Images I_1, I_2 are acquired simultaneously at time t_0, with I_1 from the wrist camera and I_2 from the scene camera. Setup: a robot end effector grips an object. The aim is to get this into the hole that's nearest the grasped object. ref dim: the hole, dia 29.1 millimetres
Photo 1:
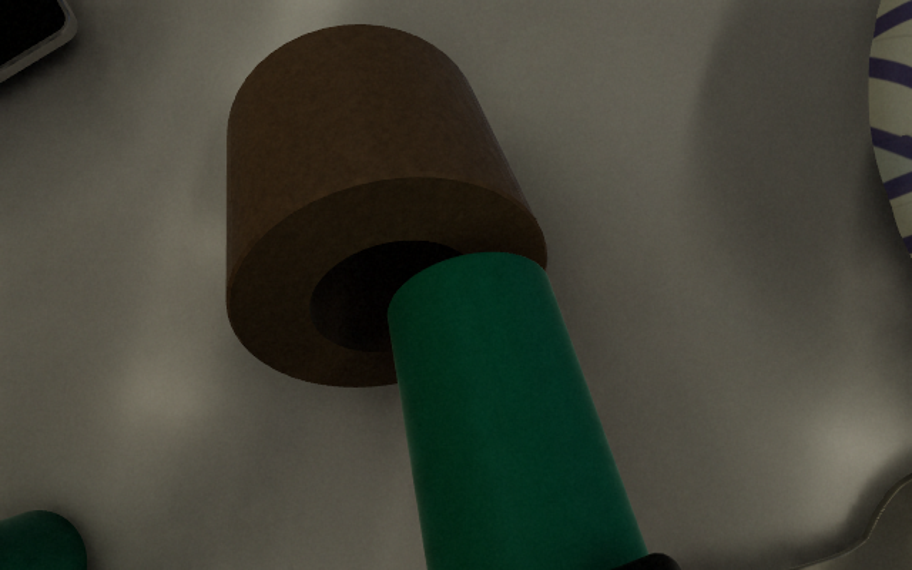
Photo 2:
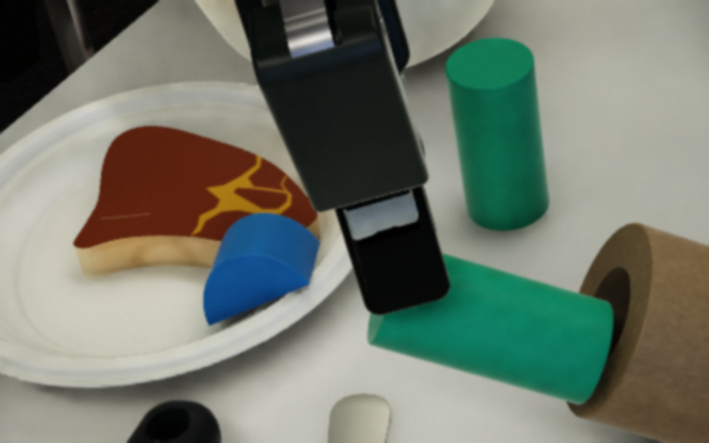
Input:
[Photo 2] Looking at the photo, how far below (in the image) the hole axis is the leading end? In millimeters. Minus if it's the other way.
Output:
9.6
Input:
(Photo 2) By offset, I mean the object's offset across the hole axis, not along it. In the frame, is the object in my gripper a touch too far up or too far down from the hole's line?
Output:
down
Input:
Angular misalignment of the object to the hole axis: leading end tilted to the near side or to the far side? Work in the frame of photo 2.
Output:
Near side
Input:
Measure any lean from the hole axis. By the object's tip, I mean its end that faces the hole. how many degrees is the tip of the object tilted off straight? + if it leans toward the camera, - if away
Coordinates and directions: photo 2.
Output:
+5°
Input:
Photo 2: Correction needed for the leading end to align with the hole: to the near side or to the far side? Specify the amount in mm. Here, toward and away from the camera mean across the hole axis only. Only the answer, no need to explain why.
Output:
Far side, 7.1 mm
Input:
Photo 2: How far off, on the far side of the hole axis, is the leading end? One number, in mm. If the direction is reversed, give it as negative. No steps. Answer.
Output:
-7.1
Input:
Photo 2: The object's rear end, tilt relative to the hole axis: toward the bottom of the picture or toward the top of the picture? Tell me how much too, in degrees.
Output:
Down, 1°
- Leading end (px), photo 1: [469, 302]
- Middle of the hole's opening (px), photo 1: [397, 301]
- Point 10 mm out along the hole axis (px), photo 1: [408, 349]
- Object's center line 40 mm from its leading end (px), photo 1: [533, 550]
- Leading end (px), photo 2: [593, 353]
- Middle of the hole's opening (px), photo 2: [605, 318]
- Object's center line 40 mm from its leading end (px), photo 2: [450, 311]
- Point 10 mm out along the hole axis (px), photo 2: [571, 308]
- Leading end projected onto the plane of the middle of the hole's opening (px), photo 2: [604, 356]
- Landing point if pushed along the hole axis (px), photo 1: [464, 289]
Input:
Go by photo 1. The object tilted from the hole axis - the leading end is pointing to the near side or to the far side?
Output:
Near side
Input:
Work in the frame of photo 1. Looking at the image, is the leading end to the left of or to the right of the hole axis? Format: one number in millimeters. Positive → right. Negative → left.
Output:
11.8
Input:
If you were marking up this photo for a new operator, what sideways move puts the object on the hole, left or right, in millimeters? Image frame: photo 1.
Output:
Left, 11.8 mm
